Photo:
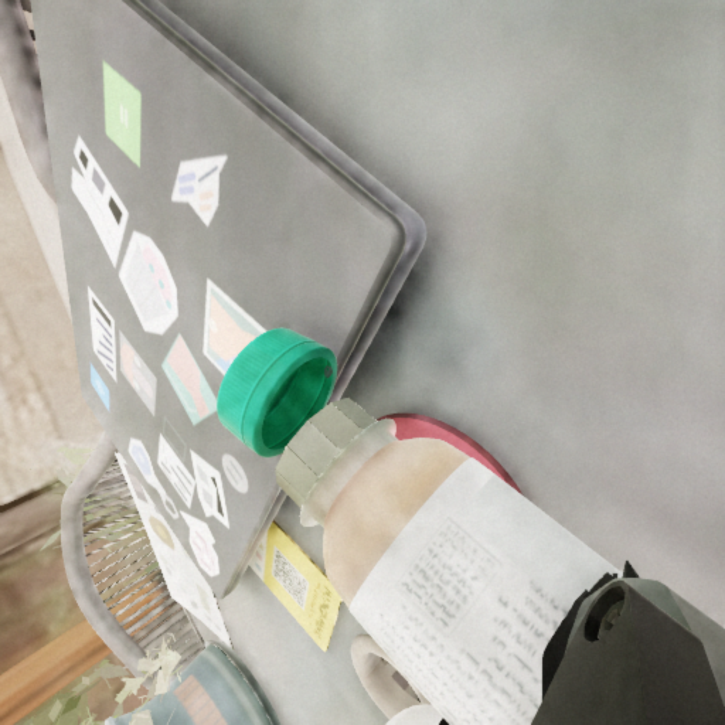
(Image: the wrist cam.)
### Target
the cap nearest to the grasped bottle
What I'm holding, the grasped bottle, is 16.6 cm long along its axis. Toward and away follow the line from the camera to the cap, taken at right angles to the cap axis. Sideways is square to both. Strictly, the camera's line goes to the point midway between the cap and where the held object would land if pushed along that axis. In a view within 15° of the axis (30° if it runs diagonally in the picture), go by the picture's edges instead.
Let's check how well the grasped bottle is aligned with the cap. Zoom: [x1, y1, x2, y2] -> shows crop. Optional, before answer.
[150, 230, 600, 680]
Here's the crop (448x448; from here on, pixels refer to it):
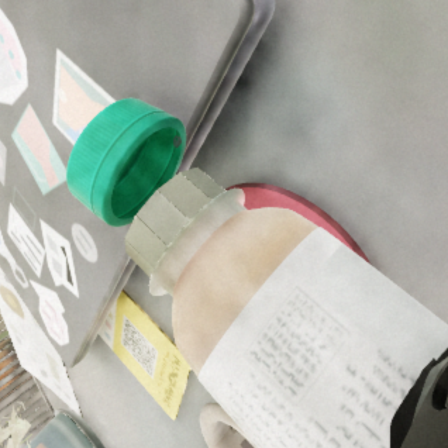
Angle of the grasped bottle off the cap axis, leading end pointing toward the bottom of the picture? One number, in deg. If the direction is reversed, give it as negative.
-8
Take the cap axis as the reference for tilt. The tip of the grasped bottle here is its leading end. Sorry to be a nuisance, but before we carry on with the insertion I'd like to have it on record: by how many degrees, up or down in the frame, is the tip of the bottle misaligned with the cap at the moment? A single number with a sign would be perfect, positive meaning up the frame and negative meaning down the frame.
+8°
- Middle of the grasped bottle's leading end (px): (167, 211)
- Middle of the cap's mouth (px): (149, 173)
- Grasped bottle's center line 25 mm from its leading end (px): (225, 265)
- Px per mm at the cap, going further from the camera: 1.4
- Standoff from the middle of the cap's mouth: 11.6 mm
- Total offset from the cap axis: 7.4 mm
